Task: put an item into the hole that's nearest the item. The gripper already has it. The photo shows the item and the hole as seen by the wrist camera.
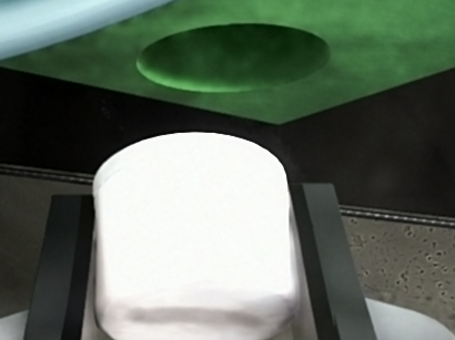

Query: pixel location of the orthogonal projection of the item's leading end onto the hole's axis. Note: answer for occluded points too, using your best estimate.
[241, 179]
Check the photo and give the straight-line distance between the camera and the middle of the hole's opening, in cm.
13.6 cm
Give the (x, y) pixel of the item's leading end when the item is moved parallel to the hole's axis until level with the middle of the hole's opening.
[184, 69]
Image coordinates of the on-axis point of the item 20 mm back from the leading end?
[196, 304]
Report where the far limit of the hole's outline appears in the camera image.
[232, 92]
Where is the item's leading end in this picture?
[189, 185]
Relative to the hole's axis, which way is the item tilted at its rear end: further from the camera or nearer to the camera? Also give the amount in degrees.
nearer, 18 degrees
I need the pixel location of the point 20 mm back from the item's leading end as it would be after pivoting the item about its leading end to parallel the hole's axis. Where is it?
[195, 313]
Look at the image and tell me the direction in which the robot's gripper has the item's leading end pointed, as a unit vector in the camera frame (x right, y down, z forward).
[-0.05, -0.78, 0.62]
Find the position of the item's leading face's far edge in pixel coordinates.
[195, 229]
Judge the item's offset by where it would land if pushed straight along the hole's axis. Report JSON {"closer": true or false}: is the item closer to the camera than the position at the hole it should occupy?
{"closer": false}
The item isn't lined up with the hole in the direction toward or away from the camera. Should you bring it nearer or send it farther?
Nearer
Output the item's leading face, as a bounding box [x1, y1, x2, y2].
[93, 132, 285, 228]
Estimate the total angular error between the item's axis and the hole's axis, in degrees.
18 degrees
